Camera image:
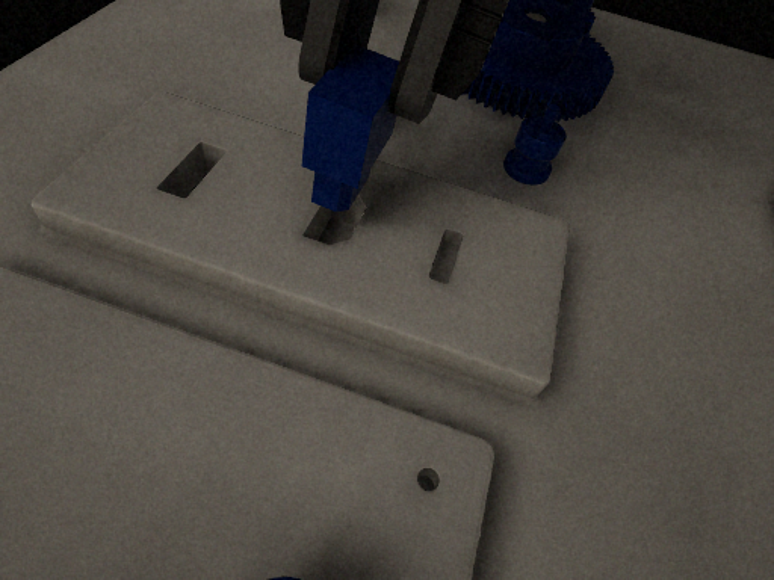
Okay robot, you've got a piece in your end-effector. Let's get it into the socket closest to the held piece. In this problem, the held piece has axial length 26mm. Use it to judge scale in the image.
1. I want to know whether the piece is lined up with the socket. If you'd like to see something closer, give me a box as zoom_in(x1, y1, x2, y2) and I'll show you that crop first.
zoom_in(230, 50, 470, 290)
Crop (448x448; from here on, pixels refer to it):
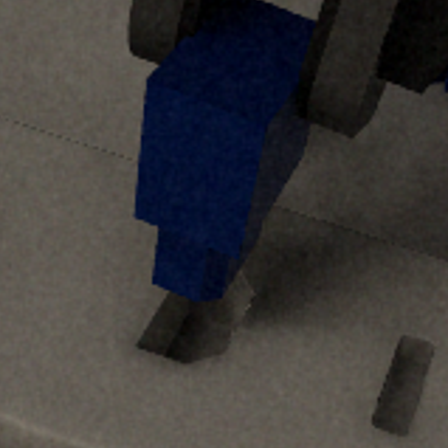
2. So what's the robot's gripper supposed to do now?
Swing the piece's top 4° left, pivoting on its bottom. Then push it straight in.
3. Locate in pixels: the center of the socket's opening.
(202, 309)
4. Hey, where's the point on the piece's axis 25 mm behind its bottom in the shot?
(245, 63)
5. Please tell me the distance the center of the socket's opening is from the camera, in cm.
12.1 cm
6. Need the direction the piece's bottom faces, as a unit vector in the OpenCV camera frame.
[-0.20, 0.60, 0.78]
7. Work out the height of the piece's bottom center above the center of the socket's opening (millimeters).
9 mm
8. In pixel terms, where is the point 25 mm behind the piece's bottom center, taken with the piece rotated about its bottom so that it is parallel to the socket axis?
(227, 61)
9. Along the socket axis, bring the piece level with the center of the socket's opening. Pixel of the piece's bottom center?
(206, 307)
